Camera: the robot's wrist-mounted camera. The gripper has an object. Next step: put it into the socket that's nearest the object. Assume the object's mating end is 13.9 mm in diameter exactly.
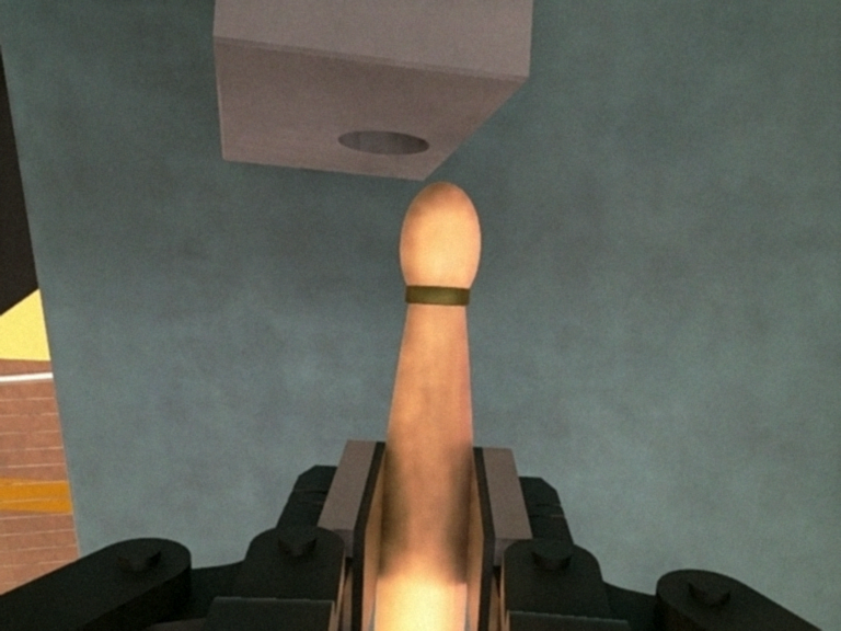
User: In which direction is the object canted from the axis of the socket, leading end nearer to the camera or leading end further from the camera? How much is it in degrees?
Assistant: 4 degrees nearer
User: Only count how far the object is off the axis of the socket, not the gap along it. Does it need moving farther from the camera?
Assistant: Yes.
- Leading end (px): [443, 182]
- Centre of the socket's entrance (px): [383, 143]
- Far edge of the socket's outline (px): [384, 154]
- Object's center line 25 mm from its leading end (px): [435, 328]
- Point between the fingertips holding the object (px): [426, 513]
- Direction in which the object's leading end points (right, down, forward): [0.06, -1.00, -0.01]
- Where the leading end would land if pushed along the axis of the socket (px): [446, 136]
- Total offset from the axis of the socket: 13.2 mm
